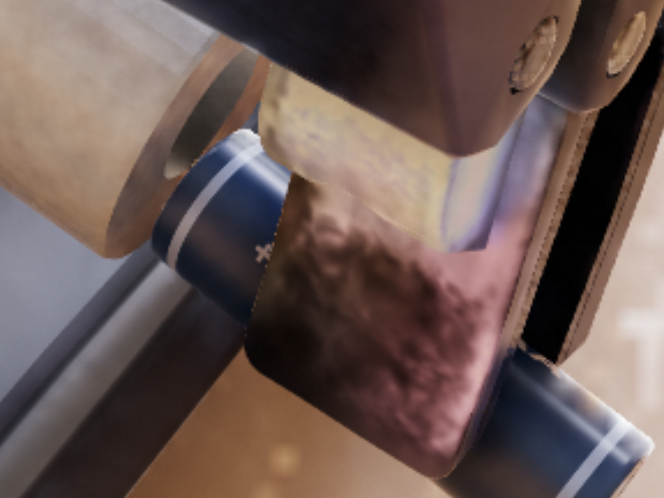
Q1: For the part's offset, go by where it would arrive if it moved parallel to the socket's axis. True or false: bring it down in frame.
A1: False
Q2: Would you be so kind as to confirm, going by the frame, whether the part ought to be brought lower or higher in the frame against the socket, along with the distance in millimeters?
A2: Higher, 6.6 mm
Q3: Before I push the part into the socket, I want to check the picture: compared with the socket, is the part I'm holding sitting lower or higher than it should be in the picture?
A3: lower
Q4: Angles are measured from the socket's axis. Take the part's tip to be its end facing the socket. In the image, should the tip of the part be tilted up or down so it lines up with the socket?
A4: down
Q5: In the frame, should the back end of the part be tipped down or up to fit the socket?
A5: up
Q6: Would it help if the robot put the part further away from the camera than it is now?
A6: Yes
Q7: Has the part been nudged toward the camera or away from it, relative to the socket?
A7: Toward it
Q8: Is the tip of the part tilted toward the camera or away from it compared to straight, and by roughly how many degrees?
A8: Away from the camera, 8°
